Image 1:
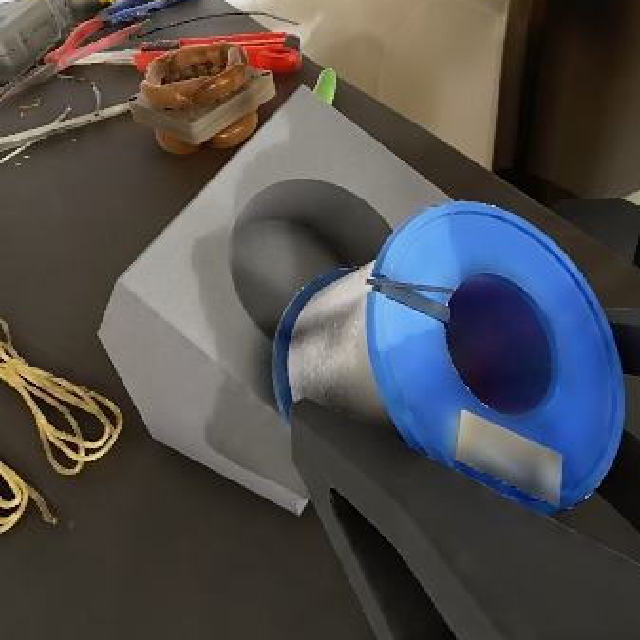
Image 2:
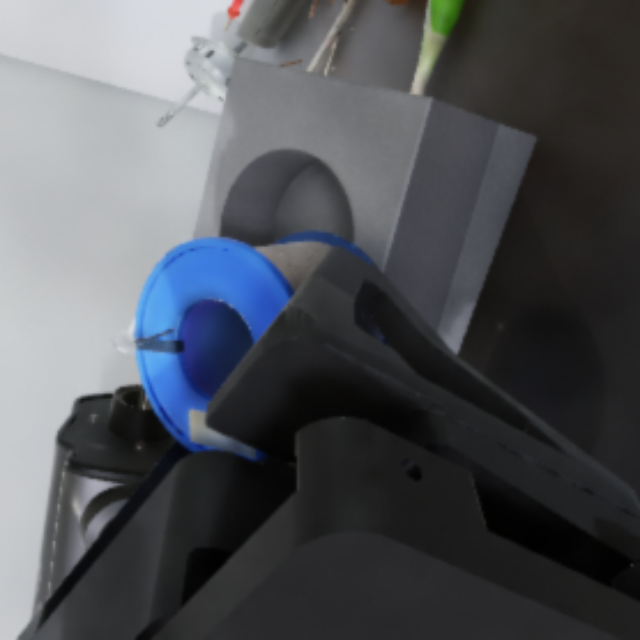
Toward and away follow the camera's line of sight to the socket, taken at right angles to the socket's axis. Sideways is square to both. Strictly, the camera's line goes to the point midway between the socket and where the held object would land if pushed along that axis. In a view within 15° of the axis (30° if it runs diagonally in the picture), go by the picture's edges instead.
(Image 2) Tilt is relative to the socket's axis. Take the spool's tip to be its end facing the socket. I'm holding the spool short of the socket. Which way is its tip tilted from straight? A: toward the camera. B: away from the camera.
B
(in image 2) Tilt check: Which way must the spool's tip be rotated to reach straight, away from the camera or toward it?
The tip must be rotated 3° toward the camera.
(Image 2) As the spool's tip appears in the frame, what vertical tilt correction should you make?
Tip tilted down
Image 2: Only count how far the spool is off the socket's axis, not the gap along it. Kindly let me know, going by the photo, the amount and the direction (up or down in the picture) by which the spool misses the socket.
Down, 24 mm
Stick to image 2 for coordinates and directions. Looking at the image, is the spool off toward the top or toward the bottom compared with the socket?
It's off toward the bottom of the image.
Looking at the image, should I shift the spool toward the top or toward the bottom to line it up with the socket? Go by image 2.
Shift it toward the top of the image.
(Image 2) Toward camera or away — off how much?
13 mm toward the camera.
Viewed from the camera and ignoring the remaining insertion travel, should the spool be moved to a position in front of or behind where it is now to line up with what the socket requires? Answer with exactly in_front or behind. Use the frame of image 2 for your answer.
behind
